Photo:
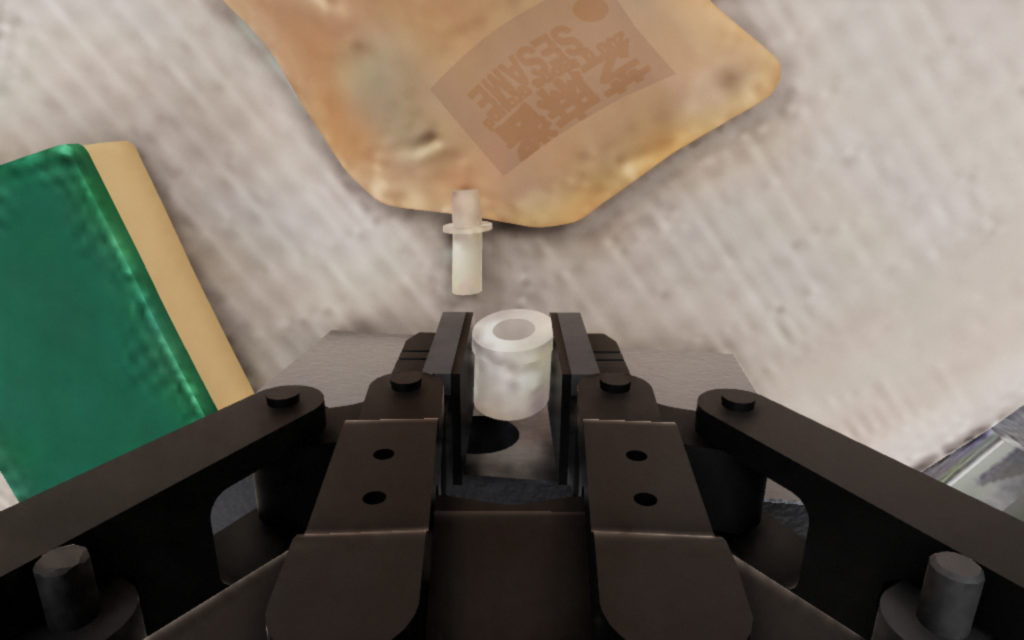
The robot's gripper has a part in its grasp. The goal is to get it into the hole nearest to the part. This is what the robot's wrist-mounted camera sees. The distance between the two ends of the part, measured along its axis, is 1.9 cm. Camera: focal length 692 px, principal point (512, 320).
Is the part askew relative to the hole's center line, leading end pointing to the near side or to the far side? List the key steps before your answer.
If it were straight, the part would be seen about 67° from end-on
It's seen about 56° from end-on
Its tail end leans 67 - 56 = 11° to the near side, so its leading end points to the far side
=> Far side

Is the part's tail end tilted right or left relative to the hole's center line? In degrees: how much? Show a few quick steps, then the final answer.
Leading end at (509, 402)
10 mm back along its center line: (511, 363)
If it were straight, that would be at (510, 359)
The difference has a component of 0.5 px right
At about 4.67 px/mm, that's 0.5 / 4.67 = 0.1 mm
Its tail end leans asin(0.1 / 10) = 1° that way, so its leading end points left
=> Right, 1°

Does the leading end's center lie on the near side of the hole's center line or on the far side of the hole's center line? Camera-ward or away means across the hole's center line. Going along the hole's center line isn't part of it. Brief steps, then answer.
Leading end at (509, 402), hole at (476, 433)
Gap along the axis ≈ 6.2 mm
Pushed straight in, it lands at (508, 428)
Its miss has a component of 5.8 px to the far side
Scale that way ≈ 1.99 px/mm
Offset = 5.8 / 1.99 = 2.9 mm
=> Far side
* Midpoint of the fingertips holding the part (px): (510, 365)
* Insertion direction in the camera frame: [-0.03, 0.96, 0.28]
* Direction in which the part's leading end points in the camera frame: [-0.04, 0.89, 0.46]
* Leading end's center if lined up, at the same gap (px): (477, 407)
